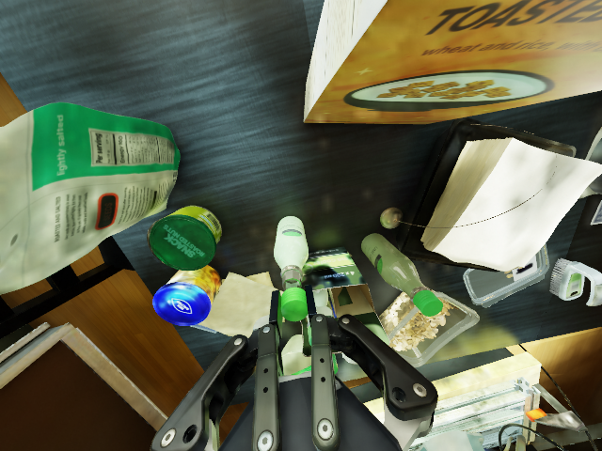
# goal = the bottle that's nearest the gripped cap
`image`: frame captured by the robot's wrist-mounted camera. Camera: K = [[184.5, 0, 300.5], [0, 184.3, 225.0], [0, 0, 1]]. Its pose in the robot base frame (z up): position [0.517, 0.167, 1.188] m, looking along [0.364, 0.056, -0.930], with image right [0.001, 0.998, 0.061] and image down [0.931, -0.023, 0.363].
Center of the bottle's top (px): (292, 286)
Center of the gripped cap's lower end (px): (294, 297)
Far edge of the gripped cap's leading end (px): (294, 307)
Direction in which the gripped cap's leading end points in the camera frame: [-0.06, -0.34, 0.94]
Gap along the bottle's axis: 0.0135 m
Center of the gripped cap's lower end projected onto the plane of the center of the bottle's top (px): (294, 287)
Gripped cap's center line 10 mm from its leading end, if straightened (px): (294, 304)

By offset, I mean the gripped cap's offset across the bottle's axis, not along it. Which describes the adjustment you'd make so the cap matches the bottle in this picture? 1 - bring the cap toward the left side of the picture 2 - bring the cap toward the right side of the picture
1

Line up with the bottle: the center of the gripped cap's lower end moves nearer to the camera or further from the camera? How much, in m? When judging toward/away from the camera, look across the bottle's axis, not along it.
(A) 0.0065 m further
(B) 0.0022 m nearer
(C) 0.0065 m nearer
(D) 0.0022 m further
B

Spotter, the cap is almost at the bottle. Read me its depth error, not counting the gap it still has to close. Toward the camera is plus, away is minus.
-2.2 mm

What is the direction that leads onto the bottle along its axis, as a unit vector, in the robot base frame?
[0.00, 0.00, -1.00]

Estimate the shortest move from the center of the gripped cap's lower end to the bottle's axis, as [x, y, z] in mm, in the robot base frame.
[-2.2, -2.1, 0.0]

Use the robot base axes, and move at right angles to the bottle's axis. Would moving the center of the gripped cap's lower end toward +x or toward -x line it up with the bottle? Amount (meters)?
0.0022 m -x
